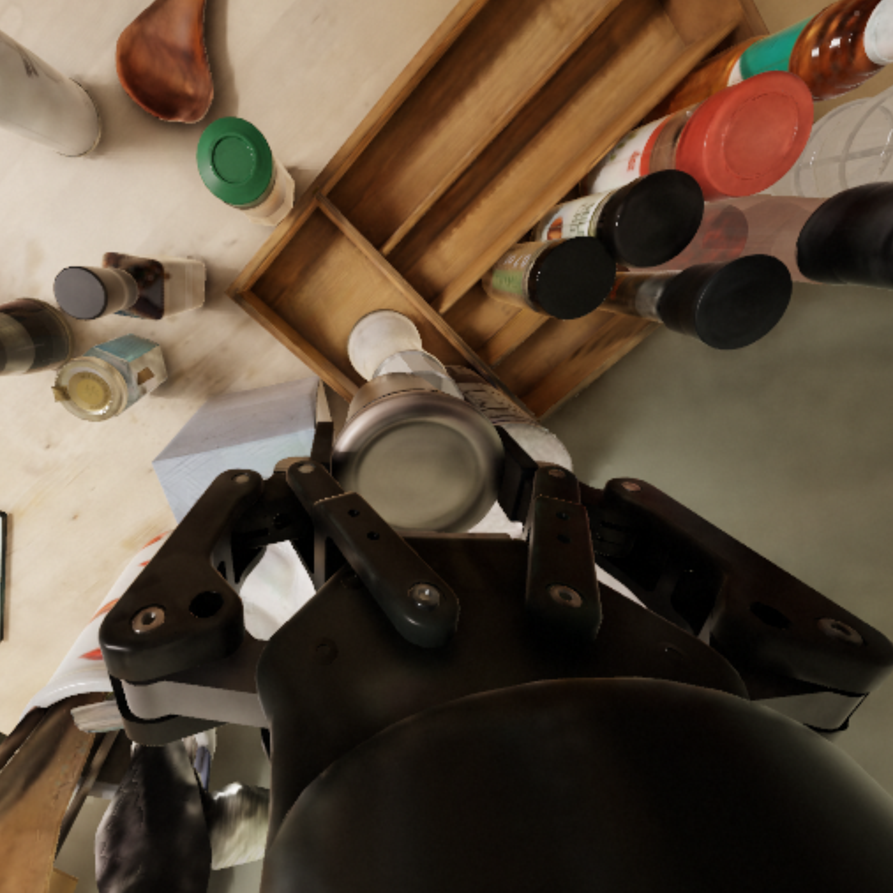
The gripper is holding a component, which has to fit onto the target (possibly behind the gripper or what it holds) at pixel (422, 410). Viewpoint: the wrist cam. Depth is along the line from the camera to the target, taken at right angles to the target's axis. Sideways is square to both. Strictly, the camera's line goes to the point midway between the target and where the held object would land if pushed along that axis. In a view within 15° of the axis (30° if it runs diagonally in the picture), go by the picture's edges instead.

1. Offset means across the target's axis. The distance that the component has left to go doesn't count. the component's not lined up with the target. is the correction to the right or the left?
to the right
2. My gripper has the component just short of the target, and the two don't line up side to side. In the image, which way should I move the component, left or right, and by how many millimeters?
Right, 13.7 mm
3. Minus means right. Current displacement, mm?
13.7 mm
